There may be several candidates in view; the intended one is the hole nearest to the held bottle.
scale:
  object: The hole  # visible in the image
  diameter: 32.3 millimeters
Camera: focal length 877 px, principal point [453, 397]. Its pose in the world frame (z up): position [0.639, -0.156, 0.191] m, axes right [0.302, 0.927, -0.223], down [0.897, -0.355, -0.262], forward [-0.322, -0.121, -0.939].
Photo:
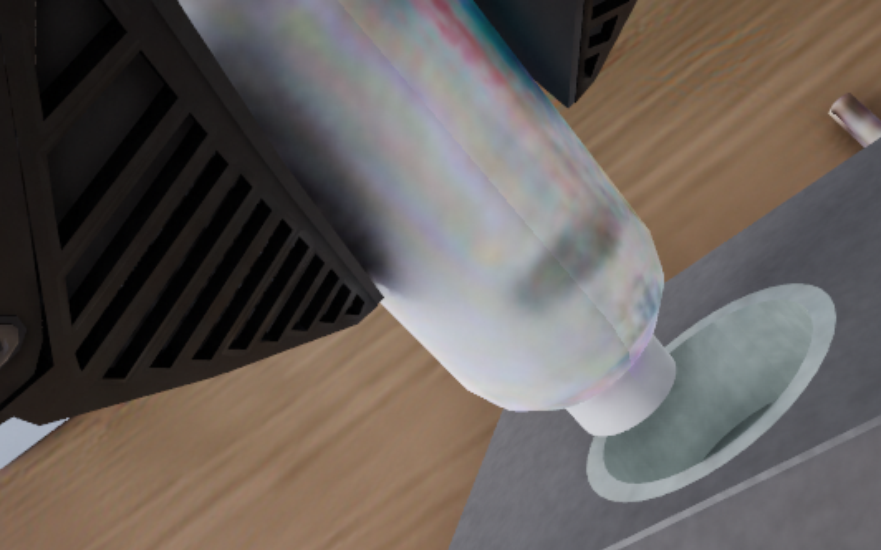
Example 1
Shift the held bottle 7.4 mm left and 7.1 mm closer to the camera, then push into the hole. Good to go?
No. That move goes the wrong way. Tilt the held bottle's back end 2 deg left and 10 deg farther from the camera, pivoting on its leading end. Shift the held bottle 7.4 mm right and 7.1 mm closer to the camera. Then guide it straight in.

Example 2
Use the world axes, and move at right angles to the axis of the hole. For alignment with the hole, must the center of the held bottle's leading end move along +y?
yes

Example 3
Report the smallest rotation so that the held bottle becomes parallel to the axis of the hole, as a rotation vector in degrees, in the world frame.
[5, -10, 0]

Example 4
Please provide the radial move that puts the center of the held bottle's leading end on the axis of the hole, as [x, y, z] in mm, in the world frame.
[1.8, 7.3, 7.1]

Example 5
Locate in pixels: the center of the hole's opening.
[700, 388]

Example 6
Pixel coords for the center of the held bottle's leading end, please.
[627, 392]

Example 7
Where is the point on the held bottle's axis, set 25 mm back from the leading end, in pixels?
[516, 266]

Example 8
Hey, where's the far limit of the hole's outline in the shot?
[665, 356]

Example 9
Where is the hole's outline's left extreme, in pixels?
[606, 470]

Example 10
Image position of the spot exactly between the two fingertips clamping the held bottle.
[393, 127]

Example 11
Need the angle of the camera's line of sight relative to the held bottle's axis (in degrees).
57

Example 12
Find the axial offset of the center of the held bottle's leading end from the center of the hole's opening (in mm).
3.5

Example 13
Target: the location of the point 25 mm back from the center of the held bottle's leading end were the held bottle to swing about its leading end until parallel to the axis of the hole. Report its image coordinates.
[505, 263]

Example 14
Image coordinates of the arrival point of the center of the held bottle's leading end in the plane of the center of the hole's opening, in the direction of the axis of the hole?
[643, 409]
